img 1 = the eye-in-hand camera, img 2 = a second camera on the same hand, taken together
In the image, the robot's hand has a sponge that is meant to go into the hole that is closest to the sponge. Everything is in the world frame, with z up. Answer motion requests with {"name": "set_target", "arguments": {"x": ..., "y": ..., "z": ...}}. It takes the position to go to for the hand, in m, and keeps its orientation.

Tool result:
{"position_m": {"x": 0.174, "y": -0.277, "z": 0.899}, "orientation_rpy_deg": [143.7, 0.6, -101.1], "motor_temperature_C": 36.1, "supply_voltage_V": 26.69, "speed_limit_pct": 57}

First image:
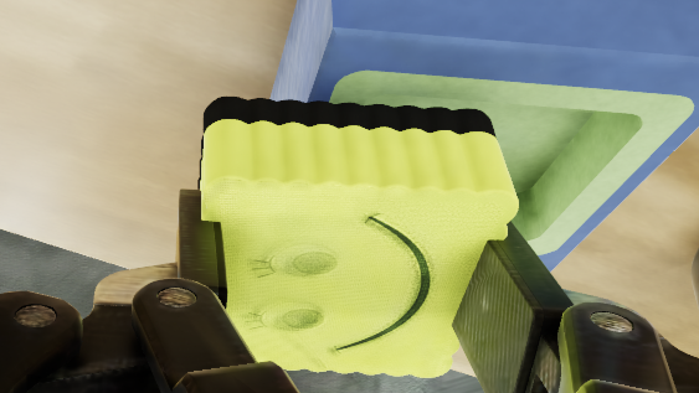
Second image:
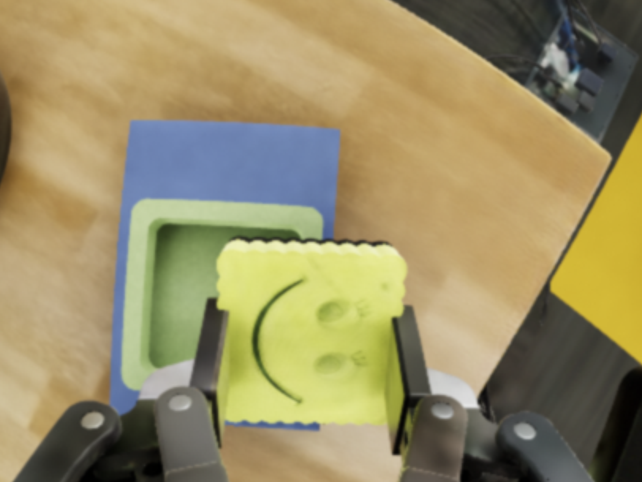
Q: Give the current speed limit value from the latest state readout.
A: 57%
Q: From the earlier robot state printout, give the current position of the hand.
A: {"x": 0.174, "y": -0.277, "z": 0.899}
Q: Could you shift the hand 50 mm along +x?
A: {"name": "set_target", "arguments": {"x": 0.224, "y": -0.277, "z": 0.899}}
